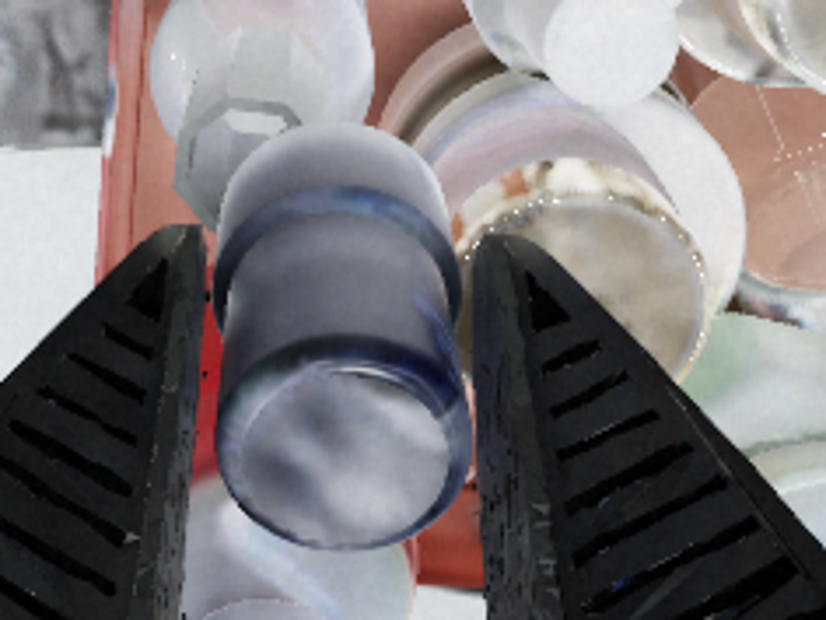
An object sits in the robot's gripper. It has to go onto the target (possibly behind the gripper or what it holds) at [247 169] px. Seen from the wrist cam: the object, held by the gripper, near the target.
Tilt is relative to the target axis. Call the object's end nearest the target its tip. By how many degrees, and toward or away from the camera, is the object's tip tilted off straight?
5 degrees, toward the camera.
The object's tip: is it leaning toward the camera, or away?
toward
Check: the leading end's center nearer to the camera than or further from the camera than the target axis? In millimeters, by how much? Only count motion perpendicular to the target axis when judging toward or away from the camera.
0.5 mm nearer
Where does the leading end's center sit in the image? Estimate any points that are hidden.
[332, 225]
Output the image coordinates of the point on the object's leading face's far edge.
[325, 323]
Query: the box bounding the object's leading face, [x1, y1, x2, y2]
[220, 121, 445, 322]
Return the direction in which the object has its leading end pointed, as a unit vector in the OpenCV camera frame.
[0.05, -0.42, 0.91]
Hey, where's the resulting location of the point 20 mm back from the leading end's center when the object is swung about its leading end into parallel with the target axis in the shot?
[335, 323]
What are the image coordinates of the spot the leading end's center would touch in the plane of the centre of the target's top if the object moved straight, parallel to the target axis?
[331, 169]
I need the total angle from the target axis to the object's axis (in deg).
5
